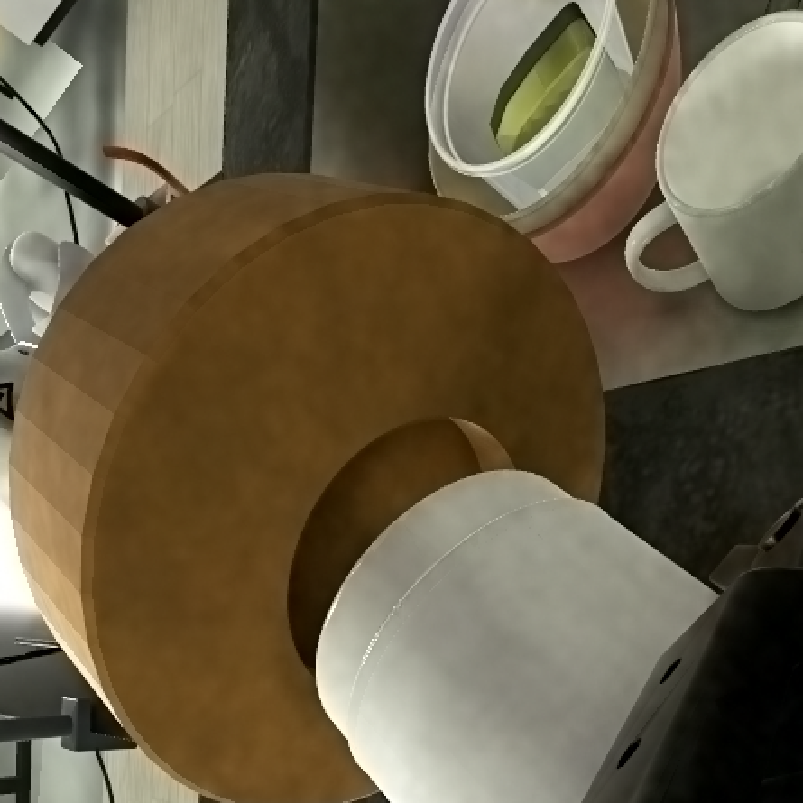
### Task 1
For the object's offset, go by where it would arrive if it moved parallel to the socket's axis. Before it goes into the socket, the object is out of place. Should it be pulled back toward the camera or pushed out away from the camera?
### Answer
Pushed out
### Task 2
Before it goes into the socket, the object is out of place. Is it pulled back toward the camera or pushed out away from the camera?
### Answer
Pulled back
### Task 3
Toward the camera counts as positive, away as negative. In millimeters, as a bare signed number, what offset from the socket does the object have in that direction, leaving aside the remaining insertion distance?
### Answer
6
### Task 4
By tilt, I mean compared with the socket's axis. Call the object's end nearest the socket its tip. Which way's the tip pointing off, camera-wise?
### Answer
Toward the camera.
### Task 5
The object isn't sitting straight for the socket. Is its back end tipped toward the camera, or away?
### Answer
Away
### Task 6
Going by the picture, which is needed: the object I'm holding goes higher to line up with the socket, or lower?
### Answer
higher
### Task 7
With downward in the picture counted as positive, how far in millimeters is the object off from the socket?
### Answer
+4 mm
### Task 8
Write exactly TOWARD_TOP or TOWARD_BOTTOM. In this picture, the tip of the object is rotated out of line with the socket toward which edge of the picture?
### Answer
TOWARD_TOP
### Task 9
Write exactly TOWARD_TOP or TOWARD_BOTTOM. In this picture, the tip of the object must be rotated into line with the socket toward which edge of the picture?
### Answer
TOWARD_BOTTOM
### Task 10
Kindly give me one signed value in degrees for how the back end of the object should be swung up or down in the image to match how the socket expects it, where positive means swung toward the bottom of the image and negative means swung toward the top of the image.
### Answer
-9°
